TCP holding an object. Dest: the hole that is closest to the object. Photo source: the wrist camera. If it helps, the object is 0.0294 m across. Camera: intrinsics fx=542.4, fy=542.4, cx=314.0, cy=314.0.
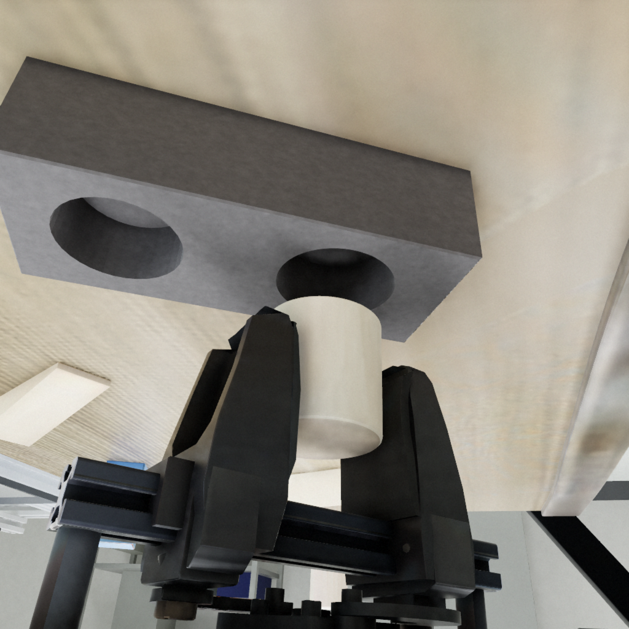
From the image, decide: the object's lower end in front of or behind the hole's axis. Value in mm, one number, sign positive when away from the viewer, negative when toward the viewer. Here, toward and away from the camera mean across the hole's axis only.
-2
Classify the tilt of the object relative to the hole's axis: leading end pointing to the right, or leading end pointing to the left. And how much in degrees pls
0.3° right
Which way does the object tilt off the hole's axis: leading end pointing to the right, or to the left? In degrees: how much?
0.3° right
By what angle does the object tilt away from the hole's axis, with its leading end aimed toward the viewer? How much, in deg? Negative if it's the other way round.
-0.5
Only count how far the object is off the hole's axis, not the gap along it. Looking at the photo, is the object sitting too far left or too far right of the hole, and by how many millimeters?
Too far left, 3 mm
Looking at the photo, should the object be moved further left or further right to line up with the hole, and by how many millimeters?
Further right, 3 mm
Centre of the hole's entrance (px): [335, 285]
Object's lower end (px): [323, 326]
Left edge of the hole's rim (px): [275, 283]
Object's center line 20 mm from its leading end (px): [319, 400]
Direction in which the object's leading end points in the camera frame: [0.05, -0.85, 0.52]
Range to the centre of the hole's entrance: 14.7 cm
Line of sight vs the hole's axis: 55.7°
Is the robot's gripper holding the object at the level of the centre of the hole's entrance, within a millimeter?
No
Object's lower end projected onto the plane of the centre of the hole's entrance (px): [325, 281]
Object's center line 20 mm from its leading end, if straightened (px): [320, 400]
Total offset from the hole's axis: 3 mm
